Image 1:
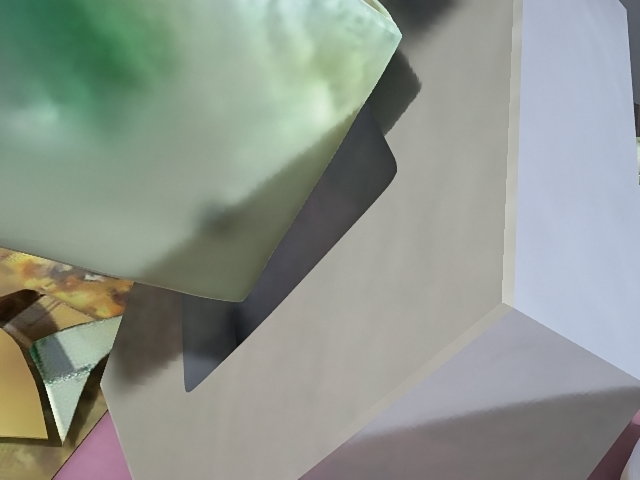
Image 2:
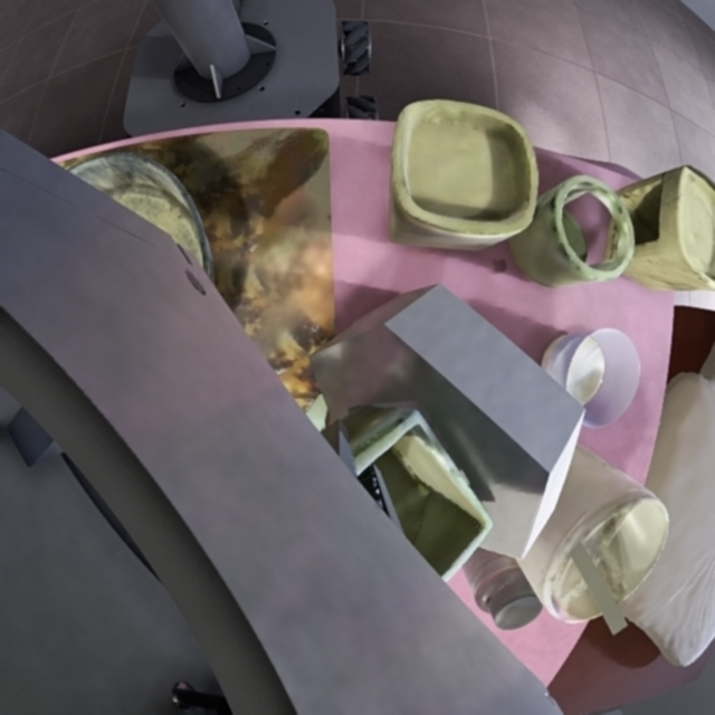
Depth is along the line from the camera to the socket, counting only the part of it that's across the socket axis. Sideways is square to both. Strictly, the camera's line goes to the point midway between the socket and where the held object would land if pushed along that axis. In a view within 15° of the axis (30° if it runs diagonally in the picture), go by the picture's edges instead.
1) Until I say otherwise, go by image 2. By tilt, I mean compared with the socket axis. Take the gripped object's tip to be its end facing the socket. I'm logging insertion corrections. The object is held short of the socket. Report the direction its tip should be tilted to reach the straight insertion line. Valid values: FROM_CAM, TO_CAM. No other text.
FROM_CAM
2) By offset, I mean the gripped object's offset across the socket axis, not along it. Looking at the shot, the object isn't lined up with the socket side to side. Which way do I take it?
Left
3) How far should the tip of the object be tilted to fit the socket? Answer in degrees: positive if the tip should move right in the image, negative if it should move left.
-3°
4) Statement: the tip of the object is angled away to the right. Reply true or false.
true
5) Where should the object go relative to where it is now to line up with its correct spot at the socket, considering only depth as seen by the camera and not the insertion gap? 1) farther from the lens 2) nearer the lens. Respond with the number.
1
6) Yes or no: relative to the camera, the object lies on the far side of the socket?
No
